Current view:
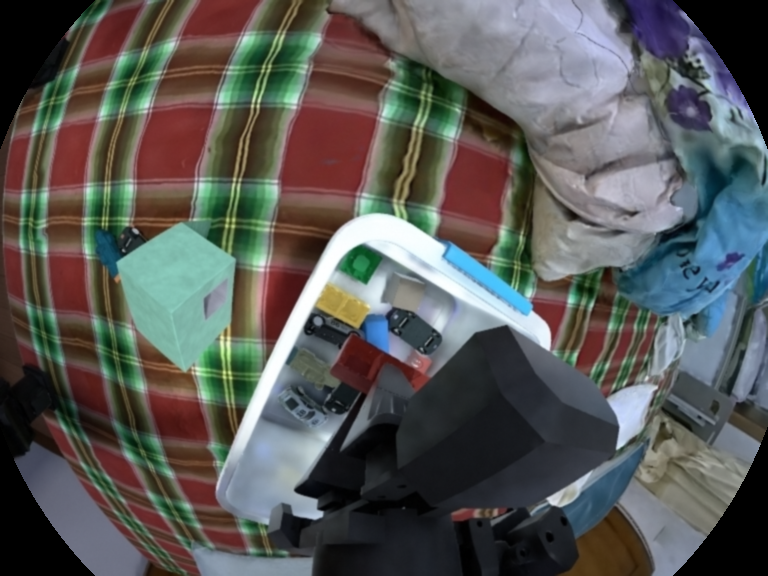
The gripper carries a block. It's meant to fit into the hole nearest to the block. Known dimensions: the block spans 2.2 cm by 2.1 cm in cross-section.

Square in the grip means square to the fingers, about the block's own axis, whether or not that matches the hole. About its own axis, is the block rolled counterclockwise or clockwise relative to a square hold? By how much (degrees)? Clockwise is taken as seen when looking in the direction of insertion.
23° counterclockwise
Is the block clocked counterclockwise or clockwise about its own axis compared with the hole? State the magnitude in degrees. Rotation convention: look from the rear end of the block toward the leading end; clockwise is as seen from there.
10° counterclockwise
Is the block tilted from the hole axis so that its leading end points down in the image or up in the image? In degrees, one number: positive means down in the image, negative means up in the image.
-1
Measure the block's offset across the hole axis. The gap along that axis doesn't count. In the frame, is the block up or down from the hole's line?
It's up from the line in the frame.
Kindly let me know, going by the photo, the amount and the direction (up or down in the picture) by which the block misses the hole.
Up, 12.5 mm
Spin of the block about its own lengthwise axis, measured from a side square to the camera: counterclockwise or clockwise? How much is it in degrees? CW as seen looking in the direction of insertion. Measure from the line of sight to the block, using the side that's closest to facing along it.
27° clockwise
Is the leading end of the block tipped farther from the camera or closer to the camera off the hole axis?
closer
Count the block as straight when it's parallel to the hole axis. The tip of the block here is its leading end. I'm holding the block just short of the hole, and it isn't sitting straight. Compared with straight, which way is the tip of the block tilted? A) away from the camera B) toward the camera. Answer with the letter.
B
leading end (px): (339, 353)
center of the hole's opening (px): (215, 299)
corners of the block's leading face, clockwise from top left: (352, 332), (336, 362), (326, 373), (341, 345)
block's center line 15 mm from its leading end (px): (360, 366)
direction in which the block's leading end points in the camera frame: [-0.84, -0.53, -0.10]
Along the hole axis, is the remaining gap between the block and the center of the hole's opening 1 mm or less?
no
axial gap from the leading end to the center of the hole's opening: 85.2 mm
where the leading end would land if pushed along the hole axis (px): (224, 281)
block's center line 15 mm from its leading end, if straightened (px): (361, 365)
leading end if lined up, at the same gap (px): (328, 371)
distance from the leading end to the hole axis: 12.9 mm
